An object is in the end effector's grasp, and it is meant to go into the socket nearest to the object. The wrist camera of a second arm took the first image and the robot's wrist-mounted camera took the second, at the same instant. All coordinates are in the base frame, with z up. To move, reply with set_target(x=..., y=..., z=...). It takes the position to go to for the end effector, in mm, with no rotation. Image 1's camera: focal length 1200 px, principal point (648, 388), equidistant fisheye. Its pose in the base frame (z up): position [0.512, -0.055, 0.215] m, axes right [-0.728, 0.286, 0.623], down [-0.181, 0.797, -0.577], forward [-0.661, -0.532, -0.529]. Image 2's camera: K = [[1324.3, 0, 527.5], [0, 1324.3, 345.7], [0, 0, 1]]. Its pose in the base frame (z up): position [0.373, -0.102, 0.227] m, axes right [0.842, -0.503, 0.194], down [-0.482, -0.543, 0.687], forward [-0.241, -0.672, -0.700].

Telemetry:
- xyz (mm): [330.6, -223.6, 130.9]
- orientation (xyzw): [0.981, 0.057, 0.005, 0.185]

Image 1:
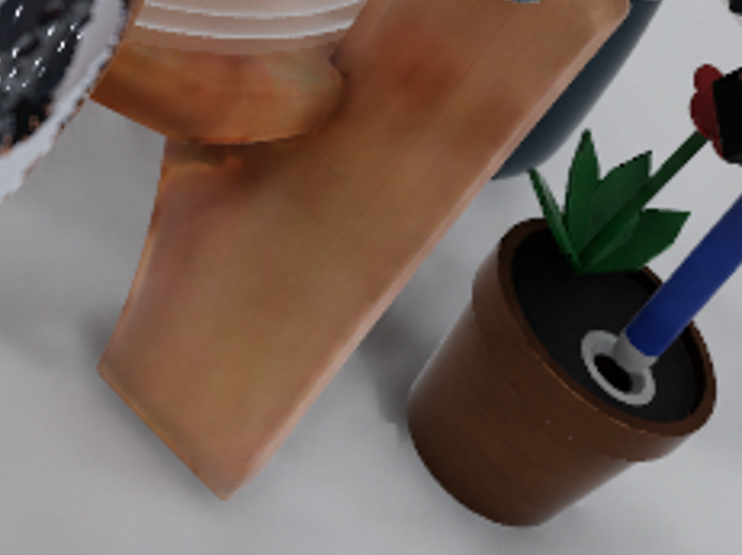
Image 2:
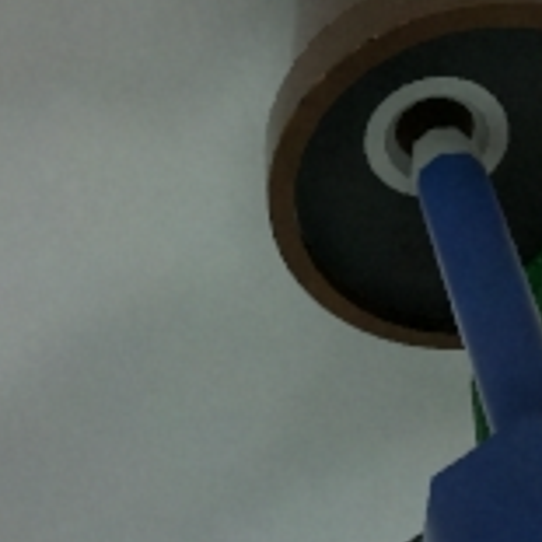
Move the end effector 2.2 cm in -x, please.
set_target(x=308.6, y=-223.6, z=130.9)
